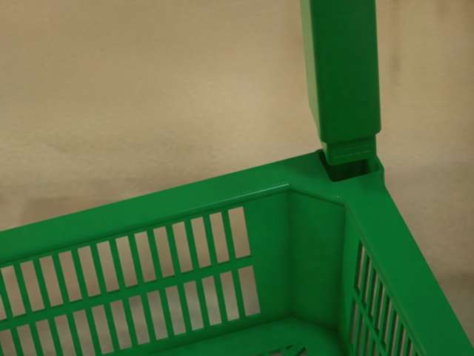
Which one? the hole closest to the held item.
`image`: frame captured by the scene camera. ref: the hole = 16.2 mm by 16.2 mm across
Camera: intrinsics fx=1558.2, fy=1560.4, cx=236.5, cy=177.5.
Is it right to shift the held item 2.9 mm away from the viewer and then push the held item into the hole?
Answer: Not yet. Swing the held item's back end 4 deg away from the viewer, pivoting on its leading end. Roll it 5 deg anticlockwise, as seen from its back end. Then make that move, and slide it straight in.
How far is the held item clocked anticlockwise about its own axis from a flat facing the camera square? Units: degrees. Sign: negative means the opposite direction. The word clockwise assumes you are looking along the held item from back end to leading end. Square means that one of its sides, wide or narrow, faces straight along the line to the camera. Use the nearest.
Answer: 11
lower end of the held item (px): (347, 145)
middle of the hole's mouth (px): (348, 161)
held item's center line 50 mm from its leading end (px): (339, 19)
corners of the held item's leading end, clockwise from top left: (317, 134), (365, 124), (377, 156), (328, 166)
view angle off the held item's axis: 47 deg
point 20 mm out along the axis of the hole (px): (344, 111)
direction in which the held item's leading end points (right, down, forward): [0.10, 0.72, 0.69]
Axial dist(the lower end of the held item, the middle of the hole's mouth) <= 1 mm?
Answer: no
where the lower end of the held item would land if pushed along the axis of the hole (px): (349, 166)
